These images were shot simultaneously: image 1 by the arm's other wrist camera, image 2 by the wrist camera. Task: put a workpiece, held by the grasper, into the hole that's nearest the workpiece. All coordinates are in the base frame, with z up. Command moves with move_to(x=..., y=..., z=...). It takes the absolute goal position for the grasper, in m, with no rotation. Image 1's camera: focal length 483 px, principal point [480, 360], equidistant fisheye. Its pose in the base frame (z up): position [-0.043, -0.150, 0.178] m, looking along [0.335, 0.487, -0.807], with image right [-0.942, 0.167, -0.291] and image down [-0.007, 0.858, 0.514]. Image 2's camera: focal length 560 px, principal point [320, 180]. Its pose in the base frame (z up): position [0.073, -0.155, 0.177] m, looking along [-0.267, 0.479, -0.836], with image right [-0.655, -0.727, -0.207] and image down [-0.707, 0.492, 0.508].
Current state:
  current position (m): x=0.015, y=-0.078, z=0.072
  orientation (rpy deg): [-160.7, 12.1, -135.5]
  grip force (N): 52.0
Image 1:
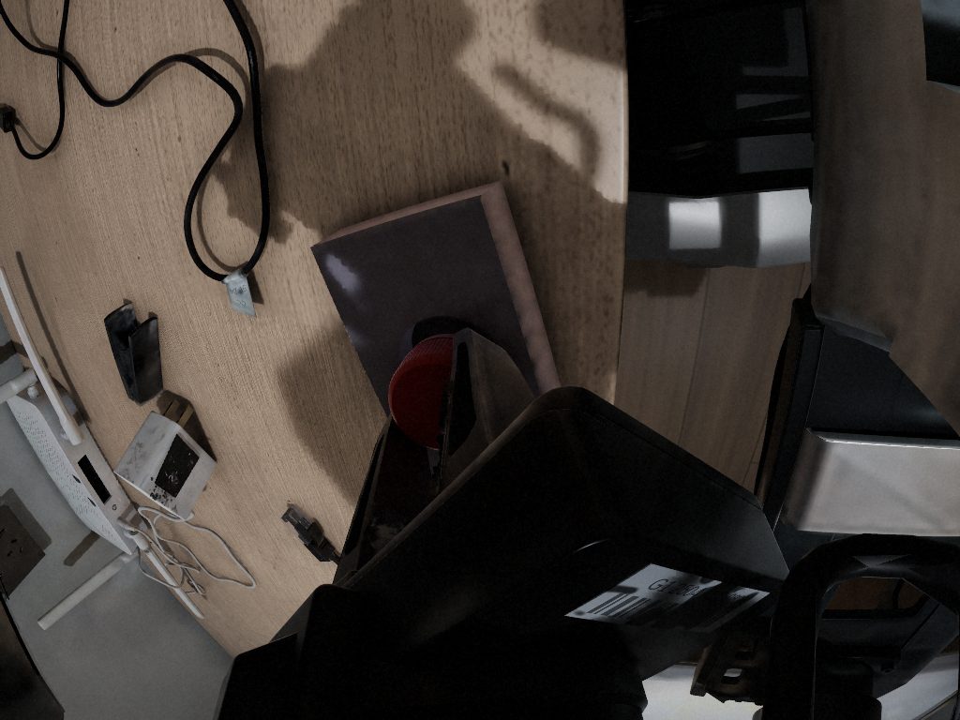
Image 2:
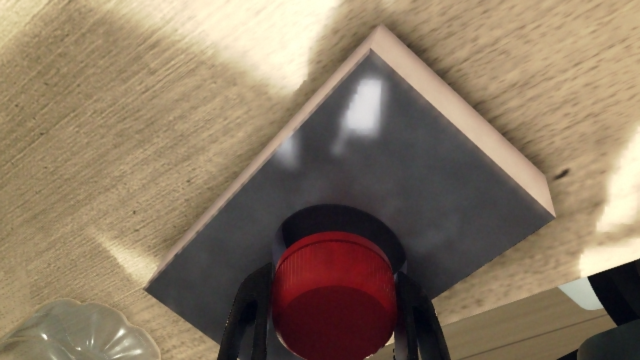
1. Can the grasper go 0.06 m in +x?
move_to(x=0.075, y=-0.078, z=0.072)
